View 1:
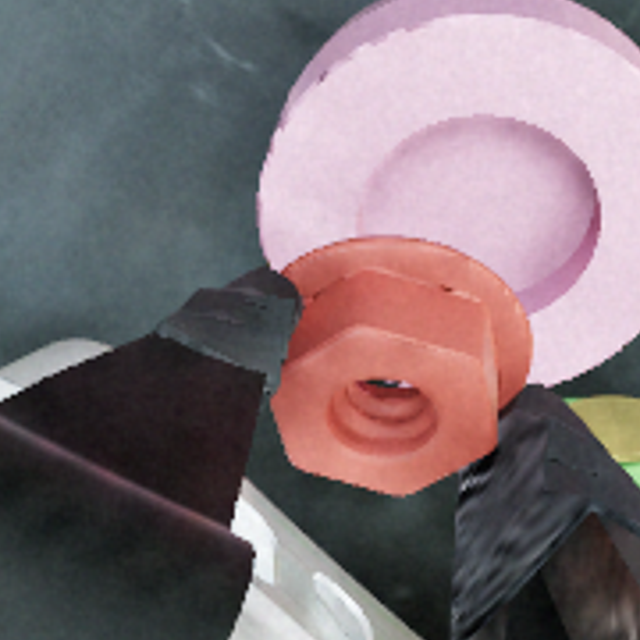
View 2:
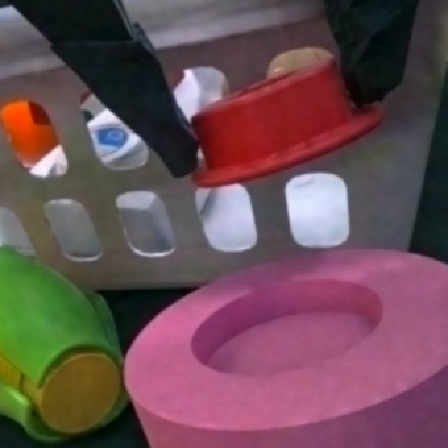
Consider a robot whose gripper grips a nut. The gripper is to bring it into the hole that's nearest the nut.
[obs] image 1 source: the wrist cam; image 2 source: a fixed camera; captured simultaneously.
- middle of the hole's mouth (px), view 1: (479, 226)
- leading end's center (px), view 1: (389, 346)
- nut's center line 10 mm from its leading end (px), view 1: (383, 402)
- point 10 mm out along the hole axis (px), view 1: (480, 263)
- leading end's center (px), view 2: (283, 152)
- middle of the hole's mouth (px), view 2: (281, 322)
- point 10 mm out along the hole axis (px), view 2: (266, 277)
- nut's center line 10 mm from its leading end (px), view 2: (265, 101)
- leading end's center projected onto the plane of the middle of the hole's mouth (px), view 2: (328, 297)
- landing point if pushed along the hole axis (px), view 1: (401, 221)
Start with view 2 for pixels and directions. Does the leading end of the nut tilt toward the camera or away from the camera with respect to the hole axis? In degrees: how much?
toward, 4°
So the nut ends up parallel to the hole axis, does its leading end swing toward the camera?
no
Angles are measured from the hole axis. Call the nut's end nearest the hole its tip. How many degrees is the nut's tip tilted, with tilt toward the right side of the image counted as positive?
2°
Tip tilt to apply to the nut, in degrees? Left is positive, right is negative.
+2°
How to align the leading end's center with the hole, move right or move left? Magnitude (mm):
left, 10 mm
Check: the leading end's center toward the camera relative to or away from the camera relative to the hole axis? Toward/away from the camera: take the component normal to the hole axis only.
away
